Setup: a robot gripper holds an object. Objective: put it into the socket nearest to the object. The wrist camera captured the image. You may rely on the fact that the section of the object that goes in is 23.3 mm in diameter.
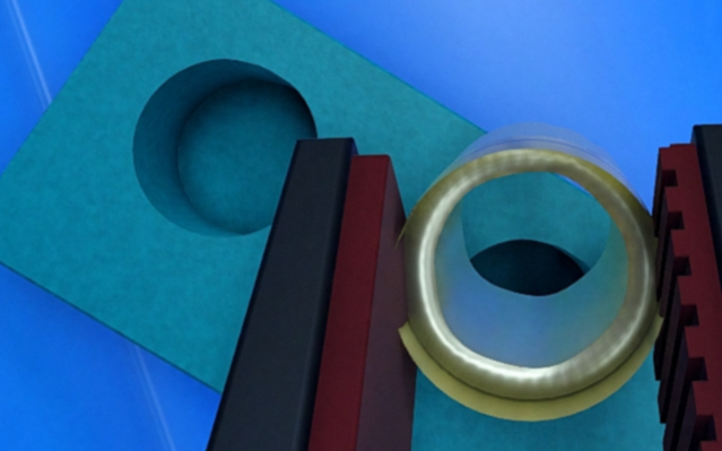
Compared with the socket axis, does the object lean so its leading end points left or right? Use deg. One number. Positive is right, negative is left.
5
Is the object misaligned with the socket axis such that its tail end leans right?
no
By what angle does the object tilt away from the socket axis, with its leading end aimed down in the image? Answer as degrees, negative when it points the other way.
-10
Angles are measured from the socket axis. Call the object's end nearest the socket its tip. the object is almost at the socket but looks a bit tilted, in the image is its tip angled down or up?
its tip is angled up.
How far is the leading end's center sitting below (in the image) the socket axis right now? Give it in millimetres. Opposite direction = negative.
-14.4
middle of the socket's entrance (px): x=525, y=328
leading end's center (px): x=534, y=220
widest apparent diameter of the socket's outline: 180 px
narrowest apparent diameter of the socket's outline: 175 px
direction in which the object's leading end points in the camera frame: [-0.01, -0.09, 1.00]
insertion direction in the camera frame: [-0.10, 0.09, 0.99]
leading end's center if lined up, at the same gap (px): x=534, y=346
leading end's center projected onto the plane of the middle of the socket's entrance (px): x=526, y=220
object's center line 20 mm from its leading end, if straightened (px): x=549, y=220
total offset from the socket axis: 14.4 mm
